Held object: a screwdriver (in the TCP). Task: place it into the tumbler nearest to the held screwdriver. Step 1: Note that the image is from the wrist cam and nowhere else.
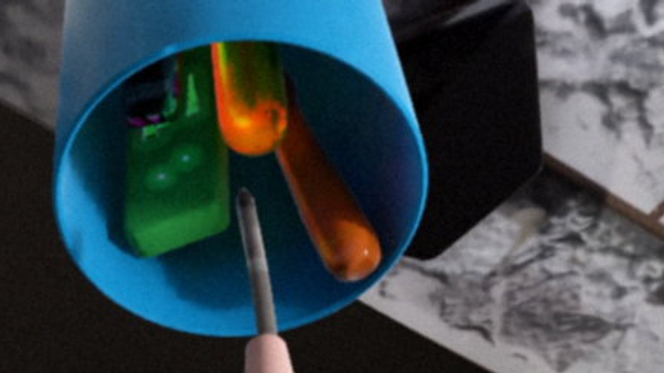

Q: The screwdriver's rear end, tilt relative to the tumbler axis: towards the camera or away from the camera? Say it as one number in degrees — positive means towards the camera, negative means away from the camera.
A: +1
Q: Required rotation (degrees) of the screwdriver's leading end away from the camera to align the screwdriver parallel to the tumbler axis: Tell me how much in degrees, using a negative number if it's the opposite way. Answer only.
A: -1
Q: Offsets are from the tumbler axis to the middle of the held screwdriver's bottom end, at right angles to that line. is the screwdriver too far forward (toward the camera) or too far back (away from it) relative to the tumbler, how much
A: too far forward, 4.0 mm
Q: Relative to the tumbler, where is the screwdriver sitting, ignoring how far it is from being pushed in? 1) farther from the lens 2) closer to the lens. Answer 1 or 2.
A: 2
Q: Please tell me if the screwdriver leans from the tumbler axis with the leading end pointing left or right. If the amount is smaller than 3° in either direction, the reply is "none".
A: none
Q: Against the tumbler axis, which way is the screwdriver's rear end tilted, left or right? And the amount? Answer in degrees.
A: 0°
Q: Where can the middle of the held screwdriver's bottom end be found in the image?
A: [243, 190]
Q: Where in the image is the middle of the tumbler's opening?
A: [240, 199]
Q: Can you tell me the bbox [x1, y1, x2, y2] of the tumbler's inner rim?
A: [62, 42, 419, 331]
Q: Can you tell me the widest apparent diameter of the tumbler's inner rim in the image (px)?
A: 359 px
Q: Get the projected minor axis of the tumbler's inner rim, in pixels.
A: 287 px
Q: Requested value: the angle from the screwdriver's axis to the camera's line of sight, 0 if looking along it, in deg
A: 36°
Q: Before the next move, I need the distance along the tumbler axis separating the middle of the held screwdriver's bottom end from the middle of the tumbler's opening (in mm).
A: 2.0 mm
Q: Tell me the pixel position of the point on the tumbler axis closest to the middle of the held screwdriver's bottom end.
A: [241, 204]
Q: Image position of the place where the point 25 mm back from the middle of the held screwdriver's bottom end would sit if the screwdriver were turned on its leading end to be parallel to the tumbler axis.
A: [250, 262]
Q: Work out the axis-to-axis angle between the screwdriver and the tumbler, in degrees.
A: 1°
